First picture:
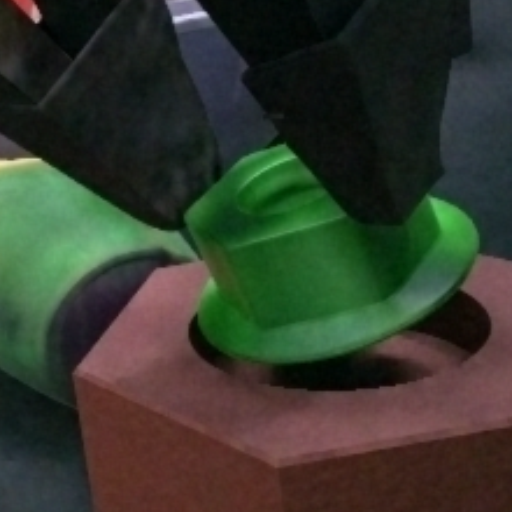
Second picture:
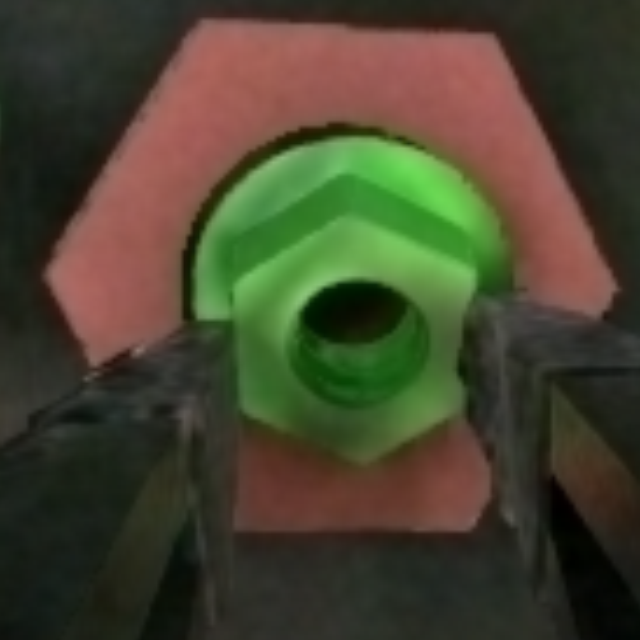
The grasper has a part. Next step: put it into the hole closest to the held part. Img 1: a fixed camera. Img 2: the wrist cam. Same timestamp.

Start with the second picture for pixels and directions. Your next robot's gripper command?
Tilt the part's back end 7° right and 16° toward the top of the picture, pivoting on its leading end. Then slide it straight in.
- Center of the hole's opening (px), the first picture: (333, 322)
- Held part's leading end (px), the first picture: (332, 277)
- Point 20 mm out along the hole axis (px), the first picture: (316, 162)
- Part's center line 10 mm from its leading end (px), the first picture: (300, 206)
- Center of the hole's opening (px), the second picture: (340, 284)
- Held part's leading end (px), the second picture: (353, 289)
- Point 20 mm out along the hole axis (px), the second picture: (371, 309)
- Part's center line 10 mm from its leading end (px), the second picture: (355, 330)
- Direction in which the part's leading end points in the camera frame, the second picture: [-0.04, -0.33, 0.94]
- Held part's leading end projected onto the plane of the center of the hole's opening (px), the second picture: (344, 282)
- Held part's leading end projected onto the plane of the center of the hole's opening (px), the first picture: (337, 323)
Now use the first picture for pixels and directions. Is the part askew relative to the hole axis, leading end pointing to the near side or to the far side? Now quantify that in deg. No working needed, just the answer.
8° to the far side
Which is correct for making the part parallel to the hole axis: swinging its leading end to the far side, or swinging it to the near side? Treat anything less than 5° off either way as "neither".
Near side
